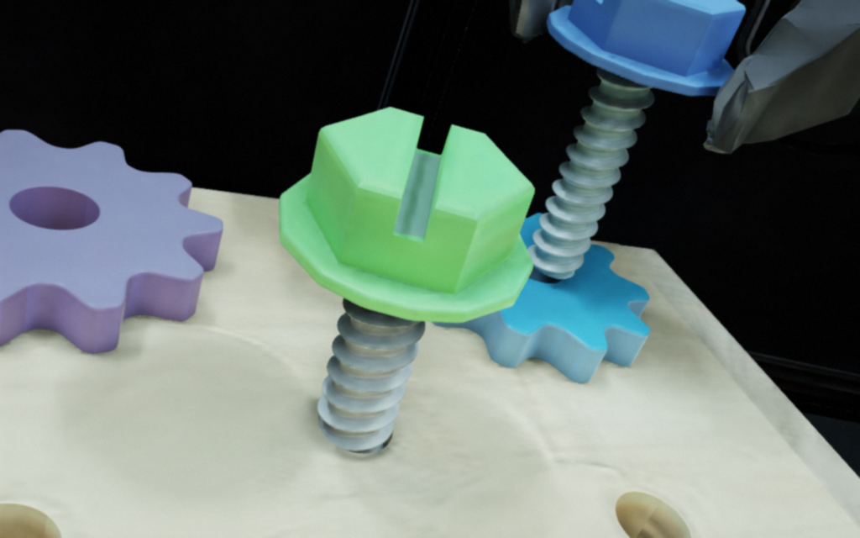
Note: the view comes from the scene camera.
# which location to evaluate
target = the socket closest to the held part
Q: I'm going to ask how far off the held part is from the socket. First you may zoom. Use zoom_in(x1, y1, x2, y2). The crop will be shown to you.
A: zoom_in(450, 80, 730, 360)
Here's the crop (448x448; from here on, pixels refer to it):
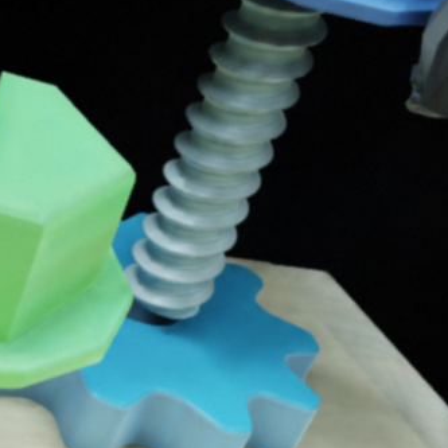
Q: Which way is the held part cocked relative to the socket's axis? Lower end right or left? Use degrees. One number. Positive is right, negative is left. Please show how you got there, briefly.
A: Lower end at (158,296)
30 mm back along its center line: (242,91)
If it were straight, that would be at (255,90)
The difference has a component of 11.2 px left
At about 8.58 px/mm, that's 11.2 / 8.58 = 1.3 mm
Its rear end leans asin(1.3 / 30) = 2° that way, so its lower end points right
Final answer: 2
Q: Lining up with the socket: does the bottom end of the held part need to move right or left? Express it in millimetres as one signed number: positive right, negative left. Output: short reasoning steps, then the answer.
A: Lower end at (158,296), socket at (135,294)
Gap along the axis ≈ 1.6 mm
Pushed straight in, it lands at (153,306)
Its miss has a component of 21.5 px right
Scale that way ≈ 7.7 px/mm
Offset = 21.5 / 7.7 = 2.8 mm
Final answer: -2.8
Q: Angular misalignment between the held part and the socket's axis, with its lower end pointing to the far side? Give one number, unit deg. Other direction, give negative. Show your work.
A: Lower end at (158,296)
30 mm back along its center line: (242,91)
If it were straight, that would be at (255,90)
The difference has a component of 5.8 px to the near side
At about 2.47 px/mm, that's 5.8 / 2.47 = 2.3 mm
Its rear end leans asin(2.3 / 30) = 4° that way, so its lower end points to the far side
Final answer: 4
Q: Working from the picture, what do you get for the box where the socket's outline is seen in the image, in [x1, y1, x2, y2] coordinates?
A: [87, 266, 181, 324]
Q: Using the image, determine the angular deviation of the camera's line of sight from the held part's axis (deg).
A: 59°
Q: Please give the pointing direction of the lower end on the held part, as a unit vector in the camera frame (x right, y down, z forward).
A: [-0.25, 0.80, 0.55]
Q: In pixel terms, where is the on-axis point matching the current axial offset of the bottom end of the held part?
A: (139,284)
